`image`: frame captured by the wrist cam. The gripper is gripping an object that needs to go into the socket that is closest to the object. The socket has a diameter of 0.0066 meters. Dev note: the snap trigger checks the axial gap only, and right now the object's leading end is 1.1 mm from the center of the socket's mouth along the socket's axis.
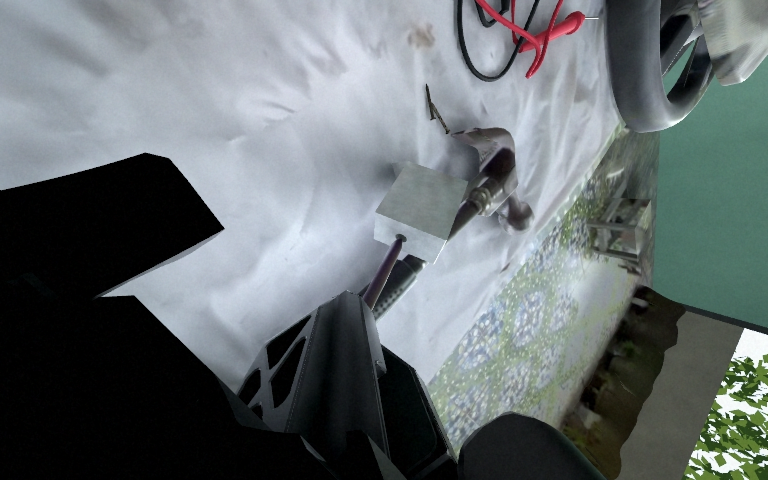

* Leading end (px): (400, 239)
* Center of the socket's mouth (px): (401, 238)
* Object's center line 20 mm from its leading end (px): (385, 268)
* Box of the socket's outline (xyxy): [395, 233, 406, 242]
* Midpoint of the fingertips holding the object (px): (353, 322)
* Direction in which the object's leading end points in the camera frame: [0.39, -0.68, 0.62]
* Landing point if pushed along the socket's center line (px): (400, 238)
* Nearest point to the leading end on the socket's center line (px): (400, 239)
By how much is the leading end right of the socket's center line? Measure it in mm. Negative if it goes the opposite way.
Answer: -0.1
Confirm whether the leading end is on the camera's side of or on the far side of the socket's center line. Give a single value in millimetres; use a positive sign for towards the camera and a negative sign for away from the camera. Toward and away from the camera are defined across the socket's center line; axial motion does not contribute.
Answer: -0.2
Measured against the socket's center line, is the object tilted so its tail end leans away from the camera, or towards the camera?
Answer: Towards
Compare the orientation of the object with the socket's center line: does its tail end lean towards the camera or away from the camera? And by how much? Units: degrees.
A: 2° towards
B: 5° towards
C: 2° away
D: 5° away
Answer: B
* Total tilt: 5°
